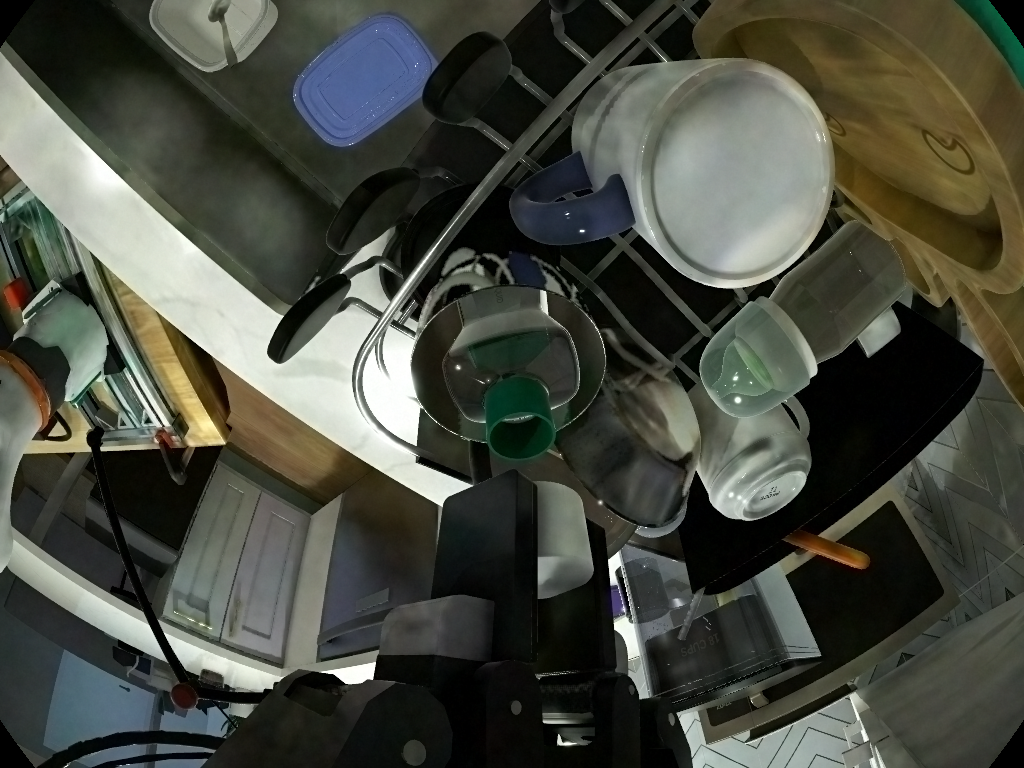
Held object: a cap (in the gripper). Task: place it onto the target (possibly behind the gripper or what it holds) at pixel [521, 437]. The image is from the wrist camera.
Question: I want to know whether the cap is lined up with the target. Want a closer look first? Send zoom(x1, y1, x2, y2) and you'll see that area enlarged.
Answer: zoom(350, 260, 680, 590)
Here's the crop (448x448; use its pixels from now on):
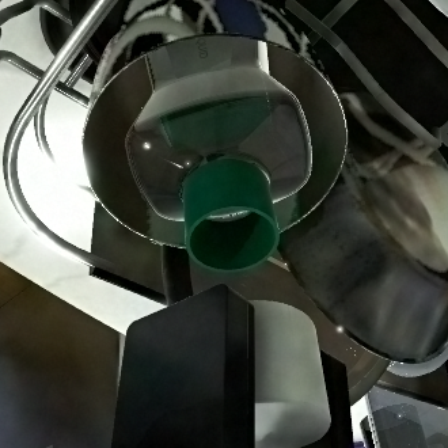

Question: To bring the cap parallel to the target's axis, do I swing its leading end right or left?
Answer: Left

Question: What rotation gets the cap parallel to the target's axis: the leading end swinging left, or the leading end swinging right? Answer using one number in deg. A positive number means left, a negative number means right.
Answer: 3

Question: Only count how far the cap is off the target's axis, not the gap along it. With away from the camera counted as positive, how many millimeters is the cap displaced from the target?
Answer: -5 mm

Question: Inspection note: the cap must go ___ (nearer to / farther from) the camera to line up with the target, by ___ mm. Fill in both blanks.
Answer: Farther from, 5 mm

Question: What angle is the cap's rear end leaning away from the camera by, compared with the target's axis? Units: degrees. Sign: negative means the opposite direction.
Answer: 0
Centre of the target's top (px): (232, 241)
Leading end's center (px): (248, 340)
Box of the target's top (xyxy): [186, 207, 280, 272]
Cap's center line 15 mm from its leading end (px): (255, 417)
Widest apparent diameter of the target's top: 94 px
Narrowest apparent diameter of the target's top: 65 px
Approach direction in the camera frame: [-0.09, -0.63, 0.77]
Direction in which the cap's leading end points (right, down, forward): [-0.04, -0.63, 0.78]
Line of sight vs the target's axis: 47 degrees
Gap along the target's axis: 29 mm
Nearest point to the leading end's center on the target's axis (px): (249, 356)
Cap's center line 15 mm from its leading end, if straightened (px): (260, 417)
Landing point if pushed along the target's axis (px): (231, 224)
